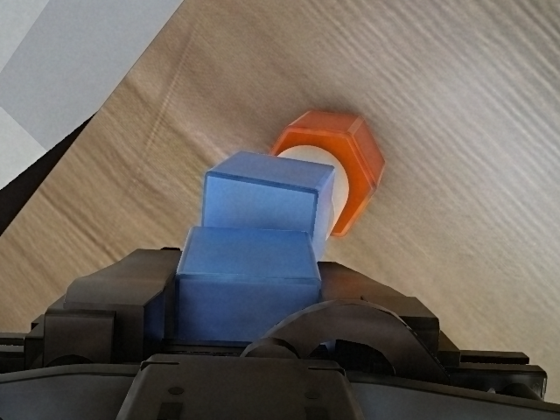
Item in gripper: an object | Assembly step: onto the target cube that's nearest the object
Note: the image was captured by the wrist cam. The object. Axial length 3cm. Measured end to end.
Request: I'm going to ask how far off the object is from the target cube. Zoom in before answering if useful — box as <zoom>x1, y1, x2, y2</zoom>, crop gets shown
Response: <zoom>90, 80, 410, 400</zoom>
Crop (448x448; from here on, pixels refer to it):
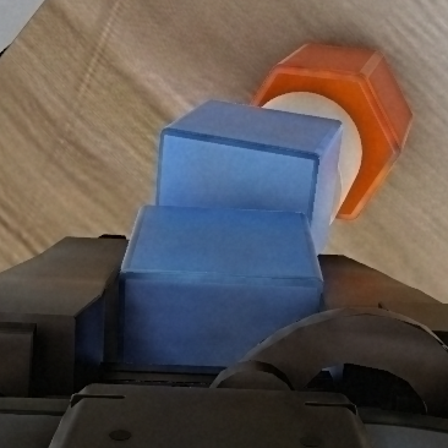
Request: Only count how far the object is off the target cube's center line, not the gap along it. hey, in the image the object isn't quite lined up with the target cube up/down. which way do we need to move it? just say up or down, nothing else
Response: up
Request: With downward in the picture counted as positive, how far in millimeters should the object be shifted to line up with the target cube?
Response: -11 mm
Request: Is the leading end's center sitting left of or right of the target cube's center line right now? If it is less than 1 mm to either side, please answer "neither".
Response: neither
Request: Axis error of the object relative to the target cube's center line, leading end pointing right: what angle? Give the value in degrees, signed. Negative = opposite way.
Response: -15
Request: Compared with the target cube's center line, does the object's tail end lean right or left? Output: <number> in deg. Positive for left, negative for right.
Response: -15
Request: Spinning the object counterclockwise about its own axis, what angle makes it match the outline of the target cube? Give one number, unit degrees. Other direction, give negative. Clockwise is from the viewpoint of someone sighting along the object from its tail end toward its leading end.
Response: -3
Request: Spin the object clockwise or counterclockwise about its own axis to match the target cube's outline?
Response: Clockwise
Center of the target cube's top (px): (231, 215)
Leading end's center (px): (219, 284)
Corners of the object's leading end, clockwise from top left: (138, 201), (307, 210), (295, 362), (134, 355)
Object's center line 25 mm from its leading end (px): (217, 352)
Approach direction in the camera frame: [0.23, -0.28, 0.93]
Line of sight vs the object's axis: 24°
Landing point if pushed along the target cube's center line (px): (230, 269)
